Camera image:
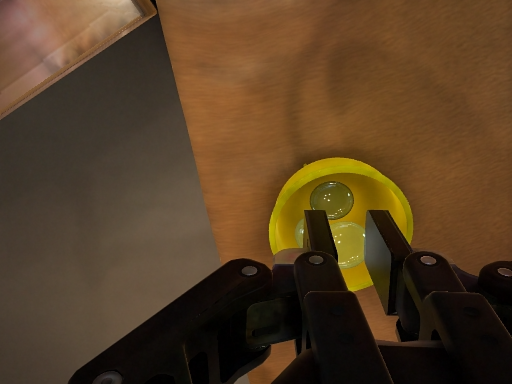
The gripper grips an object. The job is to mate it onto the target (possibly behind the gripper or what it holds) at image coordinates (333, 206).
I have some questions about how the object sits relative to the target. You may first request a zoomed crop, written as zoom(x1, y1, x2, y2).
zoom(310, 160, 420, 270)
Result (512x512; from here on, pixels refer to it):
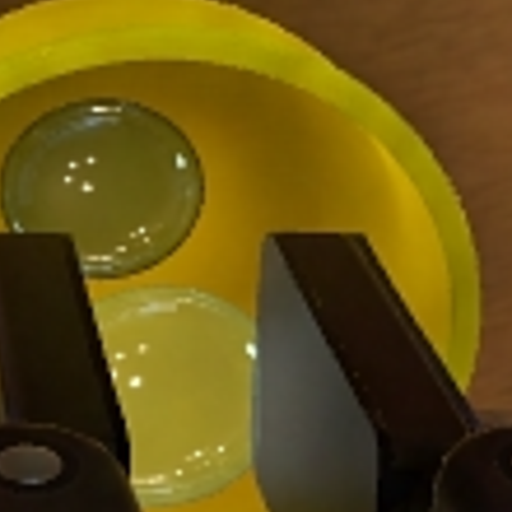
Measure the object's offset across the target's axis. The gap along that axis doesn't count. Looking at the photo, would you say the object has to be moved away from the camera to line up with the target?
Yes
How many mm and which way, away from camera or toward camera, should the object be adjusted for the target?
2 mm away from the camera.
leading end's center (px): [150, 380]
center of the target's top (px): [108, 216]
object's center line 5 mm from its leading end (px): [160, 414]
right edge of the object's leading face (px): [269, 348]
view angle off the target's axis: 26°
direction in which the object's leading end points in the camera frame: [0.01, -0.44, 0.90]
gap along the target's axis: 35 mm
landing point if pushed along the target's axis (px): [97, 201]
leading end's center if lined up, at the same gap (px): [163, 398]
